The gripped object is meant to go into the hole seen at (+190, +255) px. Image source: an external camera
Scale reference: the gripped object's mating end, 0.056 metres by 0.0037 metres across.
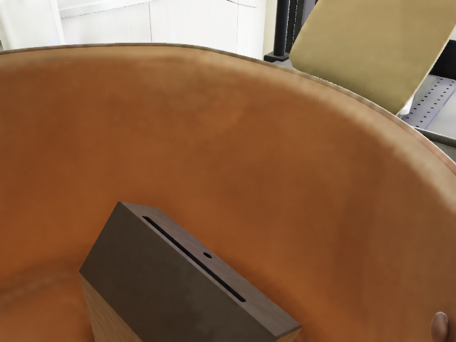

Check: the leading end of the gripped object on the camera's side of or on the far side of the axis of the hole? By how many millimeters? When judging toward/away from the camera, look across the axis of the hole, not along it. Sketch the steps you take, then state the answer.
Leading end at (333, 91), hole at (190, 255)
Gap along the axis ≈ 85.2 mm
Pushed straight in, it lands at (230, 261)
Its miss has a component of 15.7 px away from the camera
Scale that way ≈ 0.72 px/mm
Offset = 15.7 / 0.72 = 21.8 mm
So: 21.8 mm to the far side
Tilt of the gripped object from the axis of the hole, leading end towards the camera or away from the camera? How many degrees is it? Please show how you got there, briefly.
If it were straight, the gripped object would be seen about 101° from end-on
It's seen about 90° from end-on
Its rear end leans 101 - 90 = 11° towards the camera, so its leading end points away from the camera
So: 11° away
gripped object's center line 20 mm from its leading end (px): (361, 47)
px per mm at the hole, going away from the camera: 0.8
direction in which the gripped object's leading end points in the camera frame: [-0.48, 0.83, 0.29]
